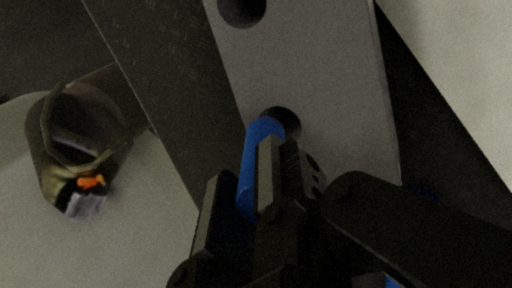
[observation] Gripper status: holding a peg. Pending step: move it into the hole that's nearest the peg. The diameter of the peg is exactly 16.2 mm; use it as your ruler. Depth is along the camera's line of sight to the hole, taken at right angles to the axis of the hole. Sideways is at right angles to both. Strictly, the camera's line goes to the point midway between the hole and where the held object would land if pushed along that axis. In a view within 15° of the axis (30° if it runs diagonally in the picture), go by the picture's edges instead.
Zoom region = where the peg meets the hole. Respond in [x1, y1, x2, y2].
[210, 70, 320, 180]
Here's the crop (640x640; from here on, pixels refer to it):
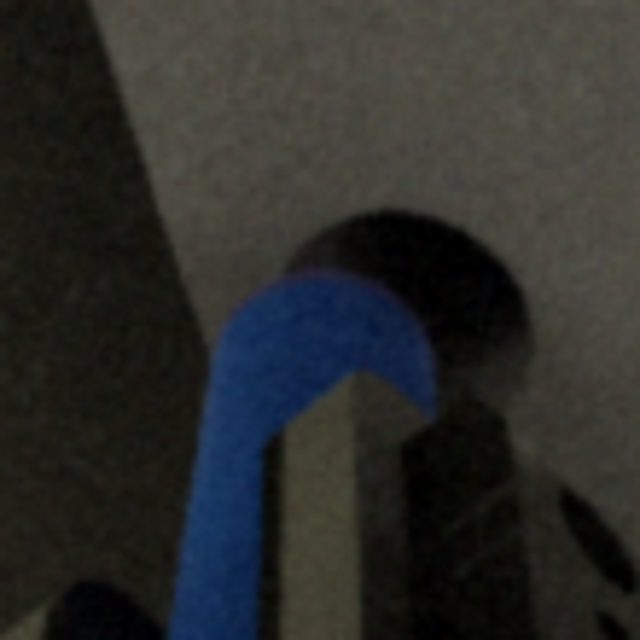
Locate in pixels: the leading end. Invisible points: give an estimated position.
(322, 366)
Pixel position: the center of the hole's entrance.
(400, 335)
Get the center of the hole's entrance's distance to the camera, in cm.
17.8 cm
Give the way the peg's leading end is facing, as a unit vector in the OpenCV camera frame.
[0.05, -0.48, 0.87]
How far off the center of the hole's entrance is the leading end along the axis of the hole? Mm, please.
10.3 mm
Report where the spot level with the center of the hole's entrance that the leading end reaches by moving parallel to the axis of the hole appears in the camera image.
(356, 308)
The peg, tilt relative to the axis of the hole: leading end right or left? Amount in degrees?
Left, 12°
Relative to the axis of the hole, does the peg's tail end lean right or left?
Right
